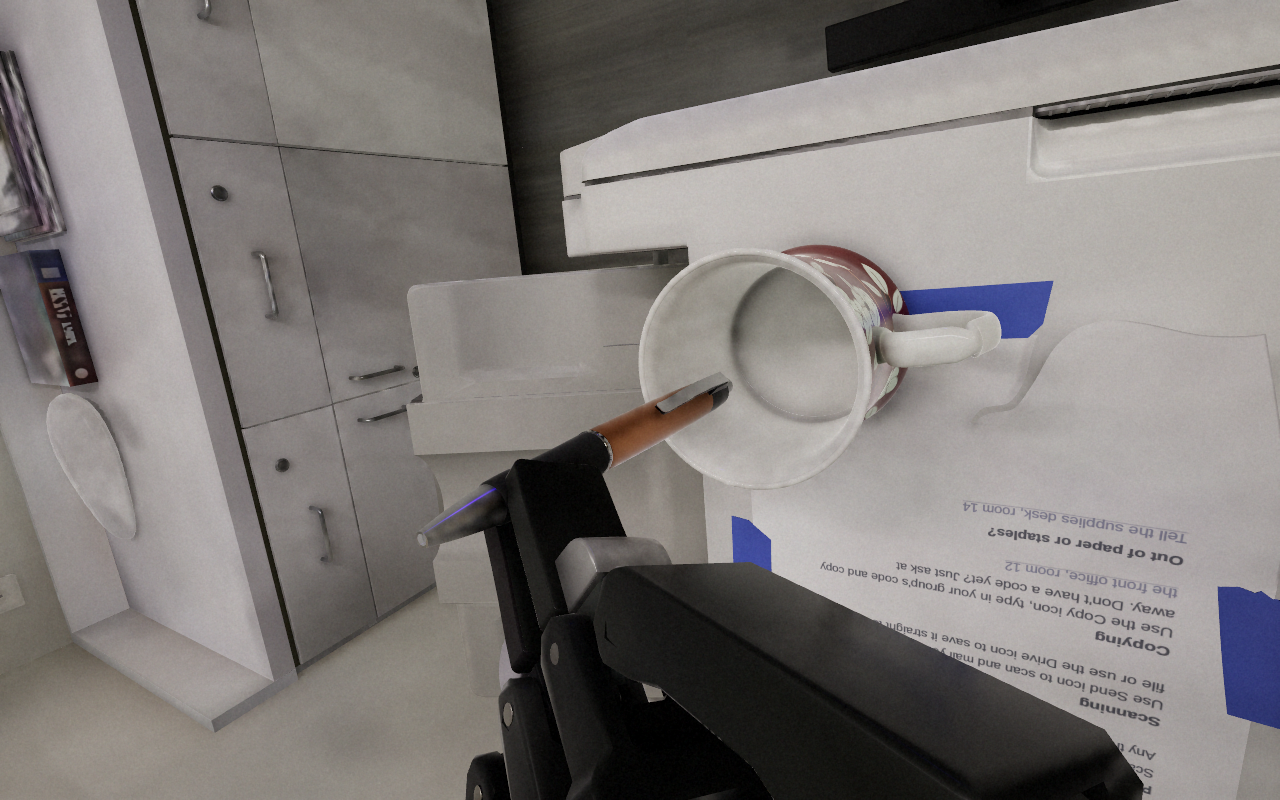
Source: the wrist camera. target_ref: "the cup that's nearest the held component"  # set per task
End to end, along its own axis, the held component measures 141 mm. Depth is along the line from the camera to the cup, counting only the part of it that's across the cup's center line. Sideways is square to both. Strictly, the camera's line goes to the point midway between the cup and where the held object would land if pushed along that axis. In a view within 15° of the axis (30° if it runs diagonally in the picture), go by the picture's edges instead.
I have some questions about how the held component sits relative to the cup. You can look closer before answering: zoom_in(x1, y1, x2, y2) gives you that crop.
zoom_in(560, 190, 1040, 670)
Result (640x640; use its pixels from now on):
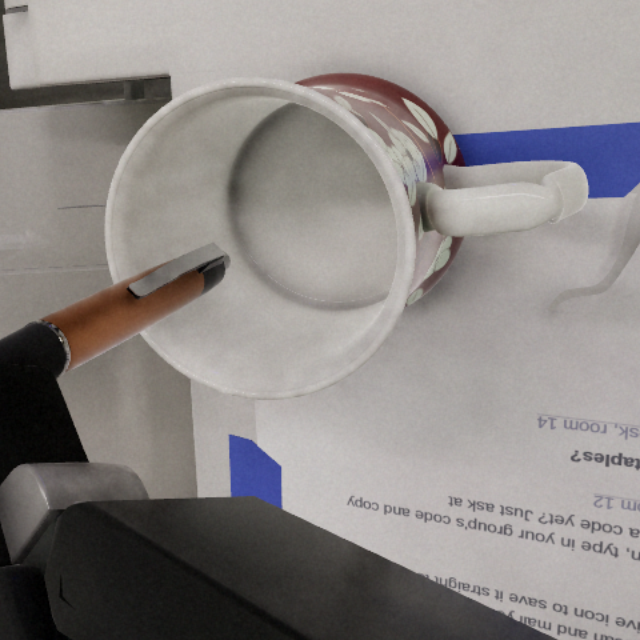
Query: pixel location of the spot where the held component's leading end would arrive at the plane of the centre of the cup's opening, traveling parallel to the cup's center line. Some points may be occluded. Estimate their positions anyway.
(231, 254)
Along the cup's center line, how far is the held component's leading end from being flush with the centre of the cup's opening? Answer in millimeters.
7.5 mm
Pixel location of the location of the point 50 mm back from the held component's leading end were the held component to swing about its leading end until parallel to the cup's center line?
(134, 306)
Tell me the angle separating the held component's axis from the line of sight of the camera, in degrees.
27°
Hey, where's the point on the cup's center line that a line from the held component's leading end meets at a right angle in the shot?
(234, 248)
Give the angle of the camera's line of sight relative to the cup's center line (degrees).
25°
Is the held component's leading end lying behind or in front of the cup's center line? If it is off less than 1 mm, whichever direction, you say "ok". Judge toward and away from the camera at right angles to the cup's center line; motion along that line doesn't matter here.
behind
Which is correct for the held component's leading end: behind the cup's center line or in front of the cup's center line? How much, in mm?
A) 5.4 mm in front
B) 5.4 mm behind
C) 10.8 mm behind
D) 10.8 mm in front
B
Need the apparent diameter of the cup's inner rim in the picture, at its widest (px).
307 px
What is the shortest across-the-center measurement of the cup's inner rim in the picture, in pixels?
282 px
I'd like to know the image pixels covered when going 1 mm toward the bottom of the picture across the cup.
3.5
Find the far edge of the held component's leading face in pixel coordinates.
(212, 264)
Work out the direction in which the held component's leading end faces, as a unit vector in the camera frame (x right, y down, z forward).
[0.52, -0.23, 0.82]
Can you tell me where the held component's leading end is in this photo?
(221, 260)
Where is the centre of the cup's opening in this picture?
(244, 243)
